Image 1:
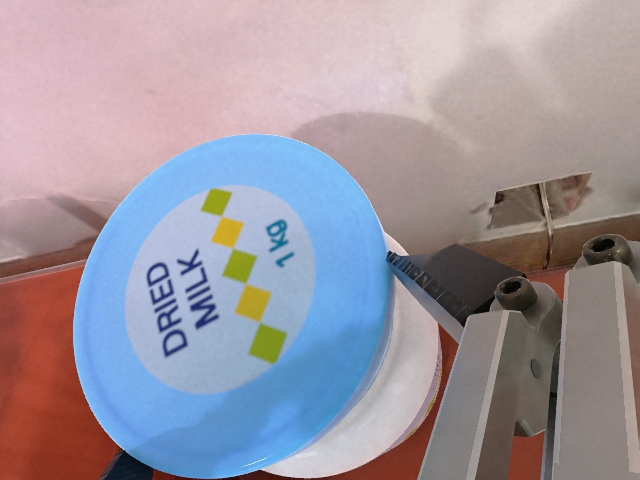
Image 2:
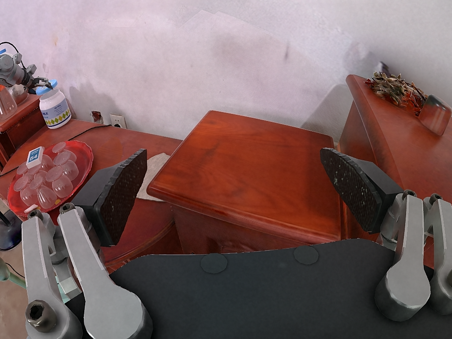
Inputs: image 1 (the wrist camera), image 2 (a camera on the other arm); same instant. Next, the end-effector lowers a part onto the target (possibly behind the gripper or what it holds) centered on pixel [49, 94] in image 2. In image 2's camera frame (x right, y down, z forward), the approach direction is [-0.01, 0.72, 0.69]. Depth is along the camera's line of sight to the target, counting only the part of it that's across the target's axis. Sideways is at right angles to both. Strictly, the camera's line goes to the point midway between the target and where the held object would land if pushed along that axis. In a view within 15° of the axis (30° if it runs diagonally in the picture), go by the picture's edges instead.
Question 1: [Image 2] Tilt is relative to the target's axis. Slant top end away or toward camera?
away

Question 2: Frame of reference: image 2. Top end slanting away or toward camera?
toward

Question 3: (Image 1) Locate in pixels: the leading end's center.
[236, 289]

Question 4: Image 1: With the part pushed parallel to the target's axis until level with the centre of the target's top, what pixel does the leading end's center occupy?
[271, 310]

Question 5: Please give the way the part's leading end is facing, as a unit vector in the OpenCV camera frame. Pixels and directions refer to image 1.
[0.28, 0.34, 0.90]

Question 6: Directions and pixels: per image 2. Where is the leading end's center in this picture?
[47, 88]

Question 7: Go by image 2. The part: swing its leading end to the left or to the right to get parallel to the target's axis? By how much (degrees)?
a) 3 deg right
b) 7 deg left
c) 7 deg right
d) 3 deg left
d

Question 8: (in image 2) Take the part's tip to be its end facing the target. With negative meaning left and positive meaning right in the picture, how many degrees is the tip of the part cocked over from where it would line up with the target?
3°

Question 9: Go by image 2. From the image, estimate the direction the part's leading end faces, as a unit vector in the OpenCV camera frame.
[-0.01, 0.66, 0.75]

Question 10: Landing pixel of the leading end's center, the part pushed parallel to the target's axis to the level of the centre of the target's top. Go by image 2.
[49, 94]

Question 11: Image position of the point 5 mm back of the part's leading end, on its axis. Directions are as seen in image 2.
[46, 87]

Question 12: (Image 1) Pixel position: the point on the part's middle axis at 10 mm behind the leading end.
[222, 283]

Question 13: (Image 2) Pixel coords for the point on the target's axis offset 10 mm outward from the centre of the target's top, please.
[48, 92]

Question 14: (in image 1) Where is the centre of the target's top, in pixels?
[272, 309]
